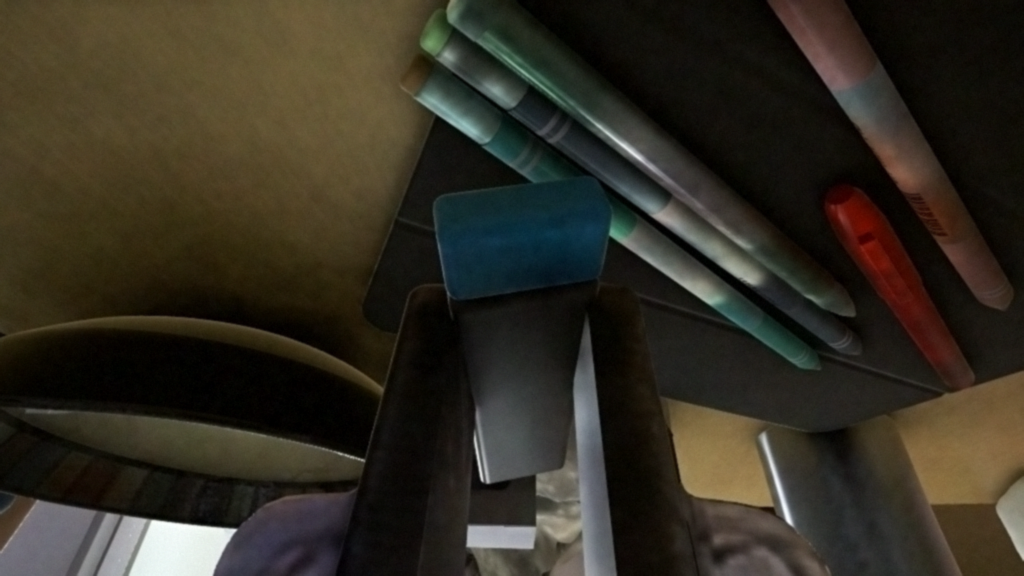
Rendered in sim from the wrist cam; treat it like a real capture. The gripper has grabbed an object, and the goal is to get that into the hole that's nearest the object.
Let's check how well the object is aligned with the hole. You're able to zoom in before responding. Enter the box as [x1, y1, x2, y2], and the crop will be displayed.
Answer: [360, 166, 770, 576]
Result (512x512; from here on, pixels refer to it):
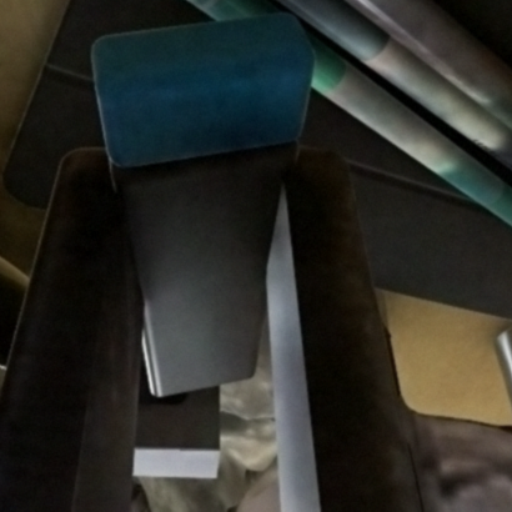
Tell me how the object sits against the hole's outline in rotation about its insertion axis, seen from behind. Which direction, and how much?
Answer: Counterclockwise, 12.7 degrees
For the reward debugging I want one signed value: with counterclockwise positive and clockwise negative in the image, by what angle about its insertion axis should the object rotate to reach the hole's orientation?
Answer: -12.7°
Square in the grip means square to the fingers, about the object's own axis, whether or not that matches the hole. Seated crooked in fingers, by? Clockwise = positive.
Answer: -13.3°
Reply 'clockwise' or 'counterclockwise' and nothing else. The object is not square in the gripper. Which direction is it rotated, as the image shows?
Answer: counterclockwise
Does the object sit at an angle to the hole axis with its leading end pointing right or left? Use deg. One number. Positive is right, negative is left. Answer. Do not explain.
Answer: -0.3
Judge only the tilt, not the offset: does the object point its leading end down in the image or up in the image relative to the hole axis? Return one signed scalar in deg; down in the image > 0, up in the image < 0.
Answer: 5.0
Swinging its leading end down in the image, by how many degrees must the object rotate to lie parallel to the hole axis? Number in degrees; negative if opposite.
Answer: -5.0
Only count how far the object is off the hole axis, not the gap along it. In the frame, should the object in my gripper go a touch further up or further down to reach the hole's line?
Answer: up
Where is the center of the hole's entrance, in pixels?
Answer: [132, 372]
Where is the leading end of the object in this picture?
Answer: [200, 370]
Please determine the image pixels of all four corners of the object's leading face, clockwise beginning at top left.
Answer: [145, 360], [246, 341], [257, 379], [151, 401]
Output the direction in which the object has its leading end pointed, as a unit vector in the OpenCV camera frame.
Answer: [0.01, 0.65, 0.76]
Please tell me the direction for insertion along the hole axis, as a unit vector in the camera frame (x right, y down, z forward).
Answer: [0.02, 0.58, 0.81]
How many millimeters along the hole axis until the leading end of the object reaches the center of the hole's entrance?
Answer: 24.2 mm
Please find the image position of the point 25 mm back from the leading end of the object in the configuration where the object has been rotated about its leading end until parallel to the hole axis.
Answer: [200, 318]
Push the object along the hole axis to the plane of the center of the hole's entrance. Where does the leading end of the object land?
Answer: [201, 403]
